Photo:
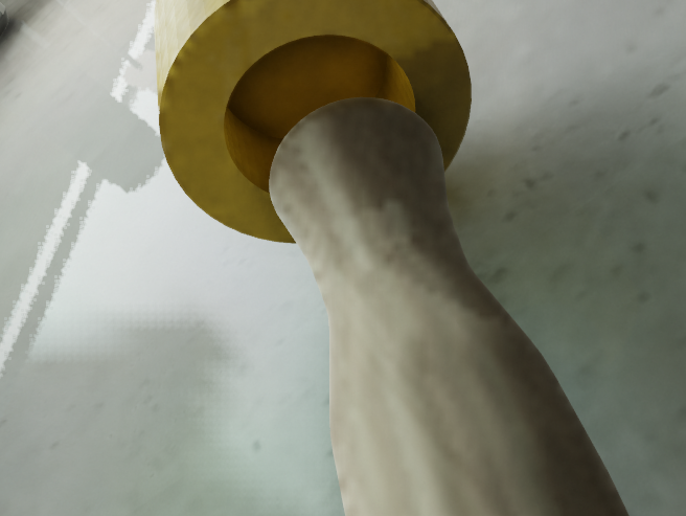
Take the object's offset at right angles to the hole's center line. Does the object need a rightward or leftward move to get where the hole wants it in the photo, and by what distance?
Leftward, 3.5 mm

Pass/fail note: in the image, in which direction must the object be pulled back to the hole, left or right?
Left

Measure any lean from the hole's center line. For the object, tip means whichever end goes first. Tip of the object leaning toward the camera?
Yes

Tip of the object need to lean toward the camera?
No

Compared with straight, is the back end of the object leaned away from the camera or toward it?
Away from the camera

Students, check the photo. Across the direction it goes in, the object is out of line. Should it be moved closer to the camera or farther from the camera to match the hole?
Closer
